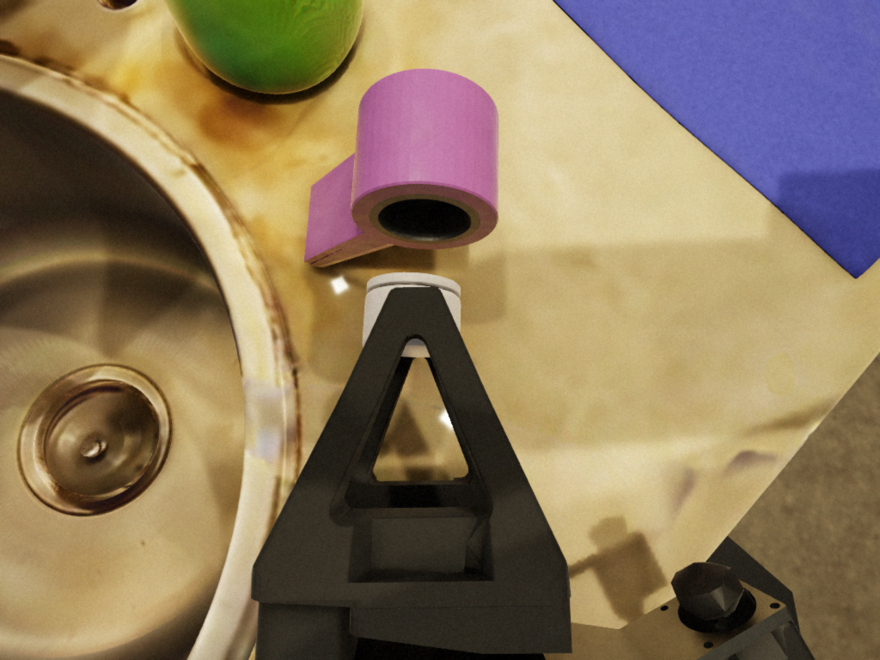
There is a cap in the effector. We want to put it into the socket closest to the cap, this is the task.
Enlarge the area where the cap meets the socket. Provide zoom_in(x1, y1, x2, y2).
zoom_in(260, 120, 500, 360)
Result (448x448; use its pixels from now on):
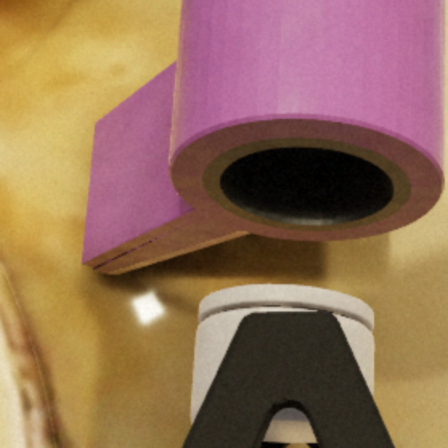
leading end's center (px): (287,311)
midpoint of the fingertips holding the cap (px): (294,342)
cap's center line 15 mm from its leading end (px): (283,395)
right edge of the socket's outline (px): (393,195)
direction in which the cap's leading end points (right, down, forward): [0.03, -0.98, 0.19]
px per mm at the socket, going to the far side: 2.4
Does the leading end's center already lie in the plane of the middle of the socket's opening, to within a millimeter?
no
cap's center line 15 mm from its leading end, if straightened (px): (283,395)
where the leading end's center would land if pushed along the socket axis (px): (292,188)
